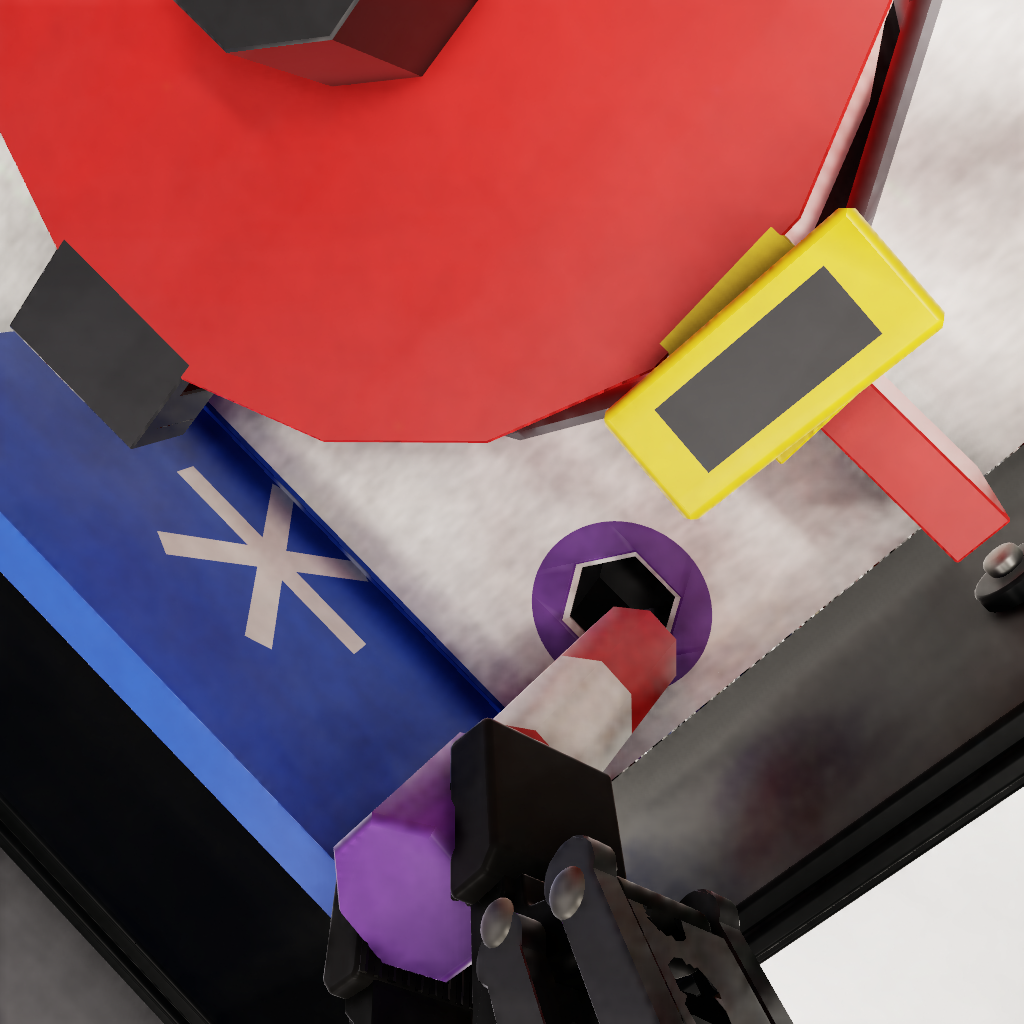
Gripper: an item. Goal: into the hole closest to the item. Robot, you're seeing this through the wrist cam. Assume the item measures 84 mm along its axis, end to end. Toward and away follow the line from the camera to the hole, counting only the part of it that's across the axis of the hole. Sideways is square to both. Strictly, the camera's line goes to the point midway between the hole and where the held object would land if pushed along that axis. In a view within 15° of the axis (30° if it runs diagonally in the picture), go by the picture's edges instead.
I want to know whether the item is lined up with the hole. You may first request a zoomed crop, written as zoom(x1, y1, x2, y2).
zoom(500, 450, 860, 810)
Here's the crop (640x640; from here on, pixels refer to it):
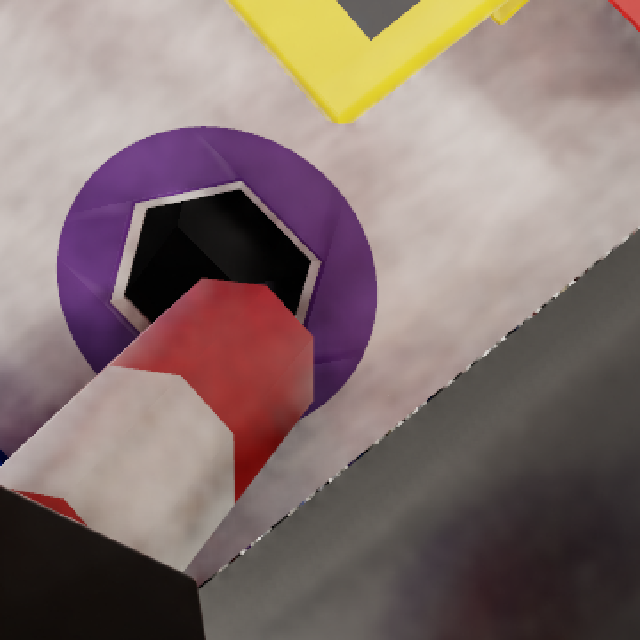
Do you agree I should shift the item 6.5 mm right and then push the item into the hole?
No. That move goes the wrong way. Swing the item's rear end 7 degrees right and 4 degrees towards the camera, pivoting on its leading end. Shift the item 6.5 mm left. Then slide it straight in.
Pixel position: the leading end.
(264, 325)
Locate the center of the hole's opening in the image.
(212, 284)
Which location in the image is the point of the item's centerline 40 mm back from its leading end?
(110, 495)
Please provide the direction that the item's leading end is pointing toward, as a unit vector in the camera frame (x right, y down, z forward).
[0.43, -0.24, 0.87]
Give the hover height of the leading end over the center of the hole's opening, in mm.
1.2 mm
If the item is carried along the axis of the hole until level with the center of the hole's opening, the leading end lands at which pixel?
(266, 321)
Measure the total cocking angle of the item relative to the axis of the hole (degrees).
8 degrees
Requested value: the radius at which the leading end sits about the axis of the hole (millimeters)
6.5 mm
